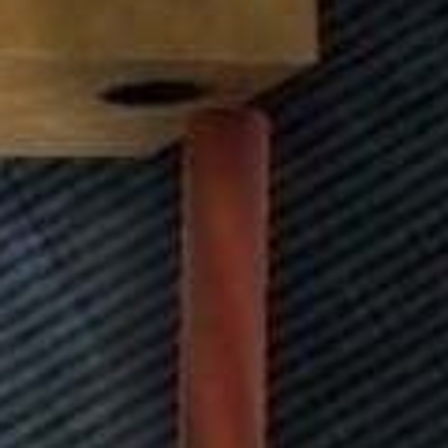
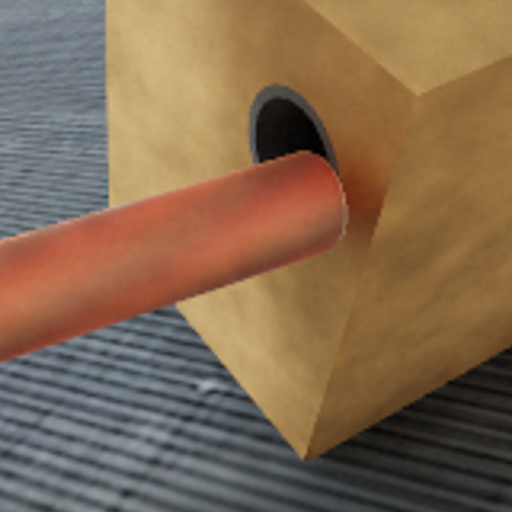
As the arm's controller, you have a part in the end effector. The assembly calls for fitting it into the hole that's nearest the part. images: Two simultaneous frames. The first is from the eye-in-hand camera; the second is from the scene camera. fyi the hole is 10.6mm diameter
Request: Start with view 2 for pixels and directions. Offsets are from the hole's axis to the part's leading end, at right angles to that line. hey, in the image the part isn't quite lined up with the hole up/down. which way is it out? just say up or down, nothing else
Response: down

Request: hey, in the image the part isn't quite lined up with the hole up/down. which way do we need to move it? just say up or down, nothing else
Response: up

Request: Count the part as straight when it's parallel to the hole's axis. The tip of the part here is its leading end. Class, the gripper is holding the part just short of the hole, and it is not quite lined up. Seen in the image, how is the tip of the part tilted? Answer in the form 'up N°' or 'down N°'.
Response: down 6°

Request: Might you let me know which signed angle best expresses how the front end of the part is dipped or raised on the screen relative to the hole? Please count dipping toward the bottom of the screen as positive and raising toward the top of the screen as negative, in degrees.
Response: +6°

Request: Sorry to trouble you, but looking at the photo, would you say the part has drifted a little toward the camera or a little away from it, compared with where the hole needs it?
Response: toward

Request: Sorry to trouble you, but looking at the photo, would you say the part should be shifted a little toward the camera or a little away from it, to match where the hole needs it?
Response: away
